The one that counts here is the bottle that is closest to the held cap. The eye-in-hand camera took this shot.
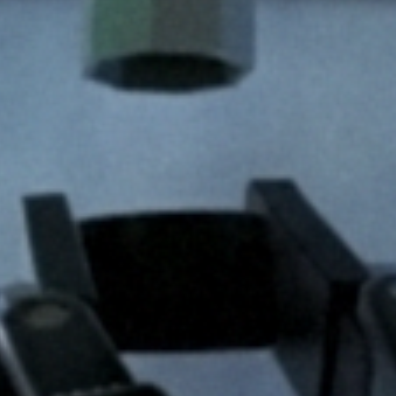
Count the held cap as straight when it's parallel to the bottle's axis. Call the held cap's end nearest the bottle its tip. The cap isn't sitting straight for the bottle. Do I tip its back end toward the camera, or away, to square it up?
Toward
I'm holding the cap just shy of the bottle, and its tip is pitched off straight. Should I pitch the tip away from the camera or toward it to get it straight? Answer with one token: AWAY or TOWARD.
AWAY
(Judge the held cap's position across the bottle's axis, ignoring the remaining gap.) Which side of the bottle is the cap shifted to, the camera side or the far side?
The far side, 8.1 mm.
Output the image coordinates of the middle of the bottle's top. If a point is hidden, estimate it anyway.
(165, 73)
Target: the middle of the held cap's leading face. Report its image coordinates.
(165, 218)
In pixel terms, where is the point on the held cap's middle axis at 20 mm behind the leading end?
(173, 351)
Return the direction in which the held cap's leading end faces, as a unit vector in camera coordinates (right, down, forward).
[-0.03, -0.99, 0.13]
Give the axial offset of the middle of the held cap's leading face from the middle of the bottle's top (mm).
20.6 mm
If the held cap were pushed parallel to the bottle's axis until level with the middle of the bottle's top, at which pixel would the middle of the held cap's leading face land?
(167, 88)
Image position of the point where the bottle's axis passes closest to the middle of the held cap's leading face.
(163, 211)
